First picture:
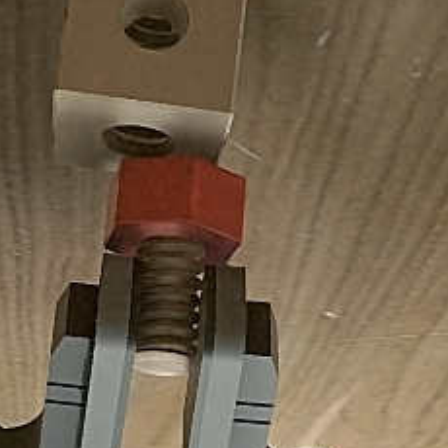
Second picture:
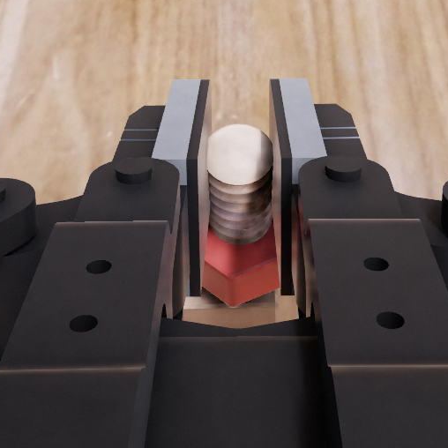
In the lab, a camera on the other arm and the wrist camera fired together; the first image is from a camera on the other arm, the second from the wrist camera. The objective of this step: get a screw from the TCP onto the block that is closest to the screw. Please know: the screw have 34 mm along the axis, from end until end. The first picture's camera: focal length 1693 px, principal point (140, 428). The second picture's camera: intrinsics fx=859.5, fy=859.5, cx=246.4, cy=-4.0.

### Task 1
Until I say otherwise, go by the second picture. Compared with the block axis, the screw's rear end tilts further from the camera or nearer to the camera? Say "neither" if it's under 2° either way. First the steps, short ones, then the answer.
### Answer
If it were straight, the screw would be seen about 28° from end-on
It's seen about 27° from end-on
Its rear end leans 28 - 27 = 1° nearer to the camera, so its leading end points further from the camera
So: neither

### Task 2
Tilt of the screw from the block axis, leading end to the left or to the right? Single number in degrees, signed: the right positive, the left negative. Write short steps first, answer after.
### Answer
Leading end at (240, 246)
30 mm back along its center line: (238, 163)
If it were straight, that would be at (234, 161)
The difference has a component of 4.5 px to the right
At about 5.8 px/mm, that's 4.5 / 5.8 = 0.8 mm
Its rear end leans asin(0.8 / 30) = 2° that way, so its leading end points to the left
So: -2

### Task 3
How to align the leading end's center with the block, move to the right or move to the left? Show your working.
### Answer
Leading end at (240, 246), block at (202, 236)
Gap along the axis ≈ 4.2 mm
Pushed straight on, it lands at (240, 257)
Its miss has a component of 35.7 px to the right
Scale that way ≈ 4.94 px/mm
Offset = 35.7 / 4.94 = 7.2 mm
So: left

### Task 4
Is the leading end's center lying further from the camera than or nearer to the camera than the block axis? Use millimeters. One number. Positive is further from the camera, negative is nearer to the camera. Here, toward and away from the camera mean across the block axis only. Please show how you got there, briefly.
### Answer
The second picture: leading end at (240, 246), block at (202, 236)
The first picture: leading end at (177, 180), block at (137, 142)
Let g be the gap along the axis, d the offset away from the second picture's camera, and s the offset to the right in the second picture
s ≈ 7.2 mm
In the second picture it looks -2.9 mm out along the axis: 0.49 g + 0.87 d - 0.04 s = -2.9
In the first picture it looks 5.8 mm out along the axis: 0.91 g - 0.41 d - 0.04 s = 5.8
Solving: g = 4.3 mm, d = -5.4 mm
So: -5.4
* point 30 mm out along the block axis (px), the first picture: (117, 306)
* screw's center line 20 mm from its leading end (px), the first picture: (167, 289)
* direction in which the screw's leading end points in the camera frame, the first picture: [0.09, -0.97, 0.24]
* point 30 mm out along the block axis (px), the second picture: (191, 153)
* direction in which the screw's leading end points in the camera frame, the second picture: [0.00, 0.69, 0.72]
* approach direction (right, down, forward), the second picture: [0.03, 0.70, 0.71]
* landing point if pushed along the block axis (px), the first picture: (179, 158)

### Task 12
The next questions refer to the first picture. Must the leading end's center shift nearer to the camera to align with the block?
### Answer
yes

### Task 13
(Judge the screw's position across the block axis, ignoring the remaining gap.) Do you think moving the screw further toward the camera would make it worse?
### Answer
No
